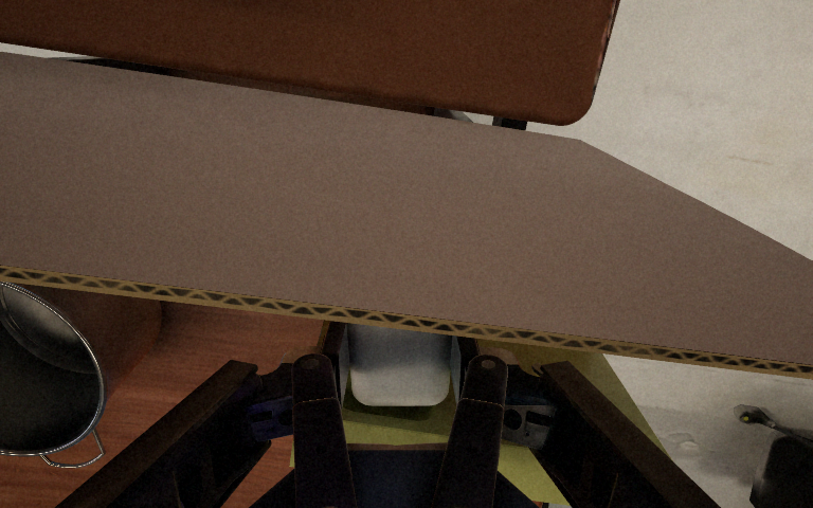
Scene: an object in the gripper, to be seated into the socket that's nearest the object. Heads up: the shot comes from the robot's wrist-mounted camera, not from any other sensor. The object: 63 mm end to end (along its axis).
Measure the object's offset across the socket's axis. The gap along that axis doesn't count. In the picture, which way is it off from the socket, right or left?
right
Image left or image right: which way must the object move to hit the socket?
Image left
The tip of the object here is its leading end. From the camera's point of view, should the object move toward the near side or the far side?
Toward the far side.
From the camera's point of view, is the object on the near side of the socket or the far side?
The near side.
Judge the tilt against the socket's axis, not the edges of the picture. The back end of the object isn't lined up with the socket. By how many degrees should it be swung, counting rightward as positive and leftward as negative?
+9°
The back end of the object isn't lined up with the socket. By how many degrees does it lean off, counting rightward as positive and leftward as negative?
-9°
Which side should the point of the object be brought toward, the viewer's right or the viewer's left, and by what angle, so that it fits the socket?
The viewer's left, 9°
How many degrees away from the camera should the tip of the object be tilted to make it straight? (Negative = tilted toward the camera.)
-14°
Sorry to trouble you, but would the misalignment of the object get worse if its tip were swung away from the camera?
Yes
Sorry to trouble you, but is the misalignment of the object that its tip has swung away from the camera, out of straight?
Yes
